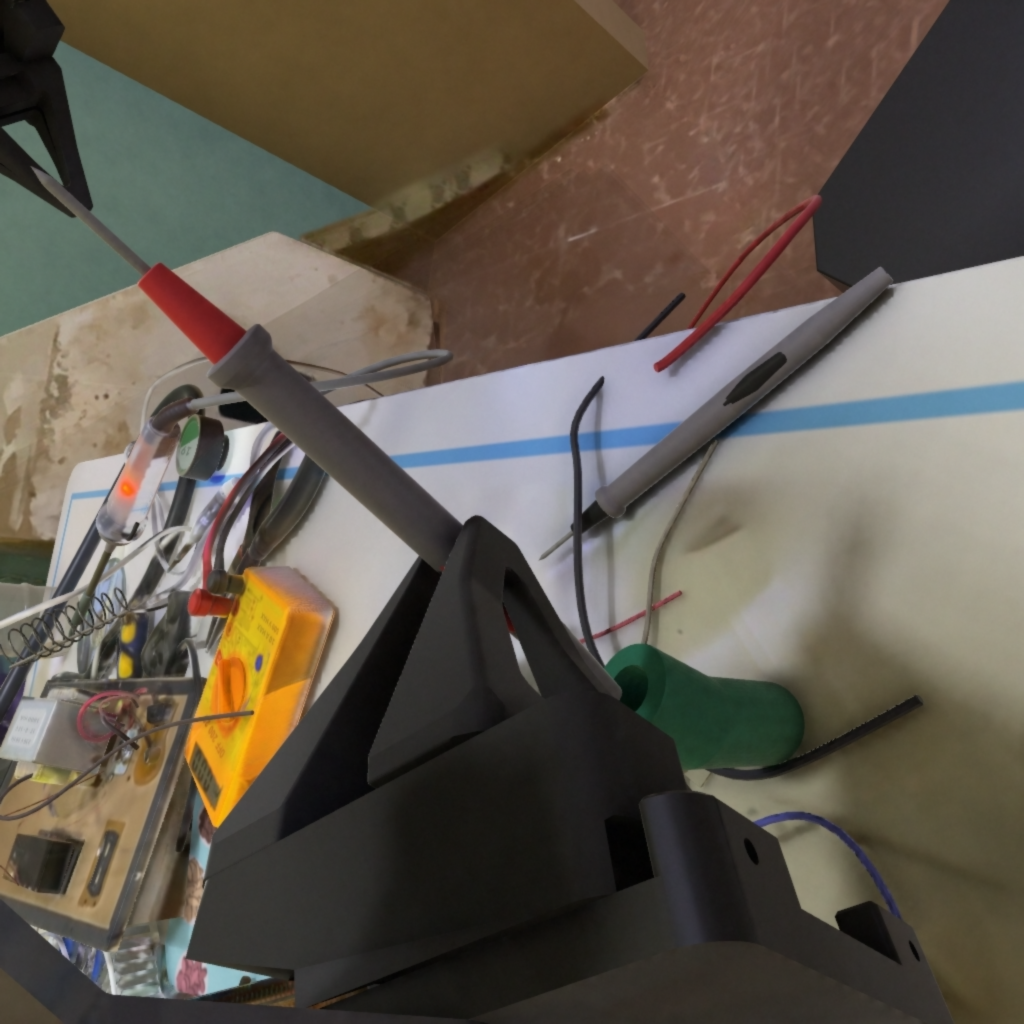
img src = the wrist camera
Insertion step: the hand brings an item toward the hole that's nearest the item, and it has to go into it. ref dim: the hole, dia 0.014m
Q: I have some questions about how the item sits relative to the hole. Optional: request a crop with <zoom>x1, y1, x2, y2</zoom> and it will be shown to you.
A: <zoom>550, 640, 690, 780</zoom>
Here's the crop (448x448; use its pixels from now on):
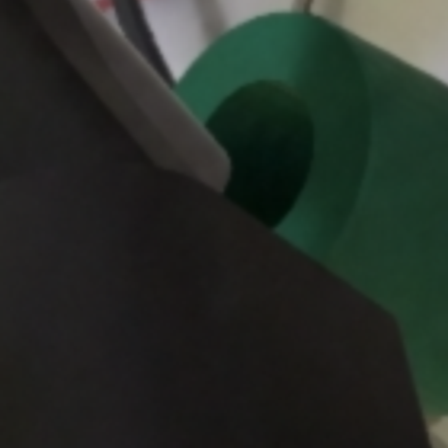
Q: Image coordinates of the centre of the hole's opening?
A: (249, 161)
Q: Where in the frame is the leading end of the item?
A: (201, 182)
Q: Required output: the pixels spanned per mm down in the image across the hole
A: 12.4
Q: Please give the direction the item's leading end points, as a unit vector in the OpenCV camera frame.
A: [0.63, 0.63, 0.45]
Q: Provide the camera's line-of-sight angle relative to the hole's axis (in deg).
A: 49°
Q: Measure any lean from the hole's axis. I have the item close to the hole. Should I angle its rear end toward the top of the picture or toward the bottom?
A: Bottom
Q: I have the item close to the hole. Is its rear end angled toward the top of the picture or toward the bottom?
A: Top
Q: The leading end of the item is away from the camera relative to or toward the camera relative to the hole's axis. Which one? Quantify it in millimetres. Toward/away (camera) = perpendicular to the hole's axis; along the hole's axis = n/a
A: toward, 4 mm
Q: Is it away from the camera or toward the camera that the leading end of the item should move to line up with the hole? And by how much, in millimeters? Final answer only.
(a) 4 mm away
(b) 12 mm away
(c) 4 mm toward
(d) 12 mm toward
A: a
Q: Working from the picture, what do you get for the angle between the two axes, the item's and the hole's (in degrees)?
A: 13°
